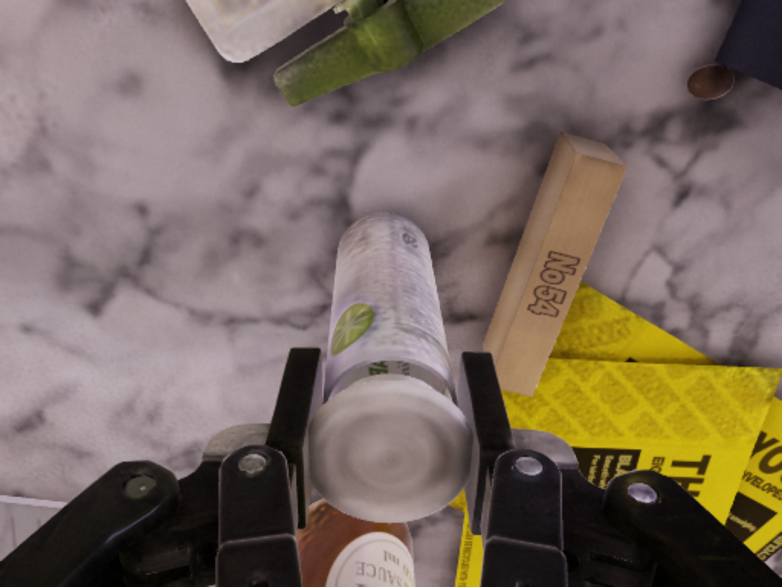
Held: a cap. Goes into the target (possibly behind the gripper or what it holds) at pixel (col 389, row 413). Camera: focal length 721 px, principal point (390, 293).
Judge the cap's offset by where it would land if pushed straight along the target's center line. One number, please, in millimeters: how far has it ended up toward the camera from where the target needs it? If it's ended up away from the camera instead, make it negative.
-1.5 mm
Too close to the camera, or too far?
Too far.
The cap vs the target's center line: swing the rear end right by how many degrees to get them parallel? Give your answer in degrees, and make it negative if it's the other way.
1
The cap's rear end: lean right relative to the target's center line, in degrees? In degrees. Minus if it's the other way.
-1
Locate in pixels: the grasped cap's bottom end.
(389, 427)
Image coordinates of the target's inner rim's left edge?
(325, 416)
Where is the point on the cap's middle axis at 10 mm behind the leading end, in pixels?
(389, 457)
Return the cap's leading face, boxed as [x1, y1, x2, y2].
[325, 373, 452, 476]
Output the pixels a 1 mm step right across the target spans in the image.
4.6
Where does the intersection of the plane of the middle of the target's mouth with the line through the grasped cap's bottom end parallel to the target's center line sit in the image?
(389, 419)
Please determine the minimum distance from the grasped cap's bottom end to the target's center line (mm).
1.6
